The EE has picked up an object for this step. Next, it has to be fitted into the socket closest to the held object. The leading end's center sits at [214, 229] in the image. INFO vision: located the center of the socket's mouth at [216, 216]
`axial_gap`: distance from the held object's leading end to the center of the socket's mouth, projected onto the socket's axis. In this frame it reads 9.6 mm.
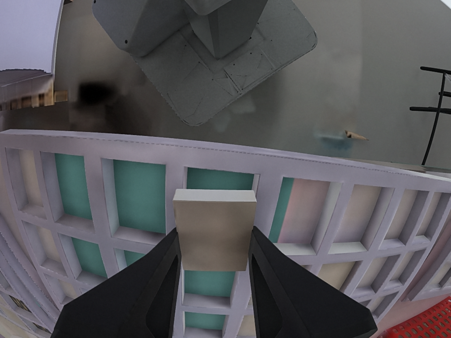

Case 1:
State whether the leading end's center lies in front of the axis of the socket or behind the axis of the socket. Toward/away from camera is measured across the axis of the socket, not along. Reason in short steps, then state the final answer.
Leading end at [214, 229], socket at [216, 216]
Gap along the axis ≈ 9.6 mm
Pushed straight in, it lands at [215, 220]
Its miss has a component of 3.8 px away from the viewer
Scale that way ≈ 1.45 px/mm
Offset = 3.8 / 1.45 = 2.6 mm
Answer: Behind
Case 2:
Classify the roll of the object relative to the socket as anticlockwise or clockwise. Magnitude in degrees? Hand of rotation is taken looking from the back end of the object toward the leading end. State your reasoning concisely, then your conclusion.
Across its leading end, its midline runs from [180, 228] to [248, 229]
Matched to the socket, that would run from [180, 226] to [248, 231]
So it's rolled about 5° anticlockwise
Answer: 5 deg anticlockwise
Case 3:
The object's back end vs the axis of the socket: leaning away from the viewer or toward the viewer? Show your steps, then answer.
If it were straight, the object would be seen about 35° from end-on
It's seen about 44° from end-on
Its back end leans 44 - 35 = 9° away from the viewer, so its leading end points toward the viewer
Answer: Away
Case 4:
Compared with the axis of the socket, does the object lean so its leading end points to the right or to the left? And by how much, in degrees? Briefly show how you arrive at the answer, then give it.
Leading end at [214, 229]
10 mm back along its center line: [214, 242]
If it were straight, that would be at [214, 240]
The difference has a component of 0.3 px to the right
At about 1.97 px/mm, that's 0.3 / 1.97 = 0.2 mm
Its back end leans asin(0.2 / 10) = 1° that way, so its leading end points to the left
Answer: 1 deg left
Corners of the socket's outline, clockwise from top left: [183, 166], [260, 174], [243, 254], [181, 249]
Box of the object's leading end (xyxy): [176, 188, 254, 258]
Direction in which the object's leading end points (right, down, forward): [-0.02, -0.46, 0.89]
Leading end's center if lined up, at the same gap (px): [216, 225]
